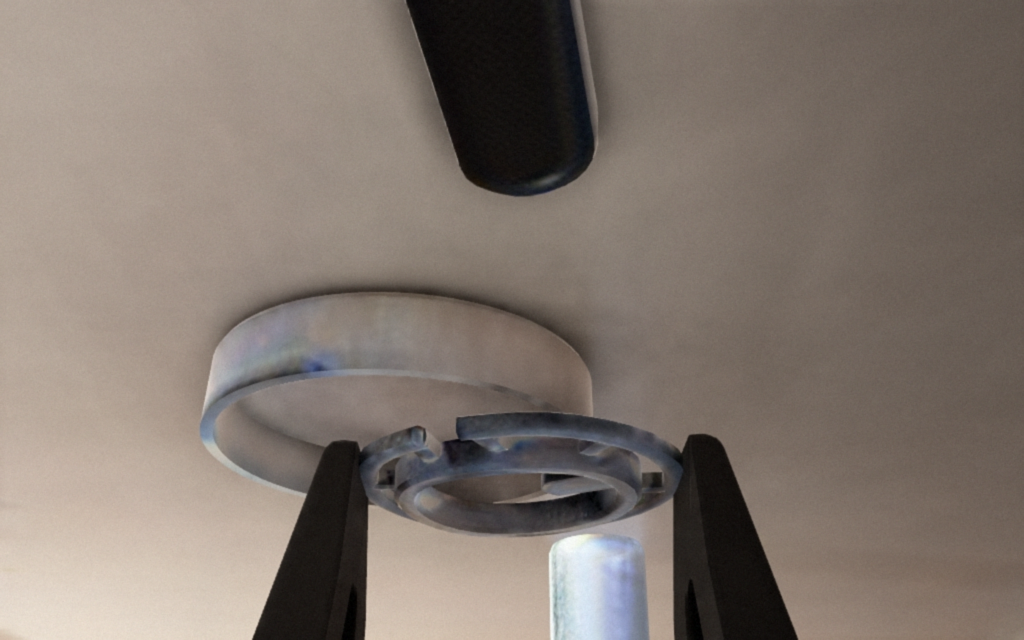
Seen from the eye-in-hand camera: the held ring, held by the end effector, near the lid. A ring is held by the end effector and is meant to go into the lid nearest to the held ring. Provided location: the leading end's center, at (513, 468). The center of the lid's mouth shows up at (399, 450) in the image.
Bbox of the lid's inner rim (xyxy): [215, 375, 581, 507]
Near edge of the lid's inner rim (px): (393, 374)
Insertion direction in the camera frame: [0.02, -0.89, 0.45]
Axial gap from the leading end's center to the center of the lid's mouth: 3.4 mm
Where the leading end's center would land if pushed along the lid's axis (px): (514, 441)
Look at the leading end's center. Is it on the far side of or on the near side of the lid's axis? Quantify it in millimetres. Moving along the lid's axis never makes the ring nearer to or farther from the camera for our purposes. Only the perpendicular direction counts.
4.7 mm to the near side
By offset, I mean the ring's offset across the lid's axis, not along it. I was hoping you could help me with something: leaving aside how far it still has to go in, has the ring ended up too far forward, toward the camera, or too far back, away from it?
forward
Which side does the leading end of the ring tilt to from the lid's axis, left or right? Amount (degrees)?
1° left
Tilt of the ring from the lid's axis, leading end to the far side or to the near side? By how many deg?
1° to the near side
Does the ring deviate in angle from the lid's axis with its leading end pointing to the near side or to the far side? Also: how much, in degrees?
1° to the near side
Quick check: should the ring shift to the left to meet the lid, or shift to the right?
It should shift to the left.
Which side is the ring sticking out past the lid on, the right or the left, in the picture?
right
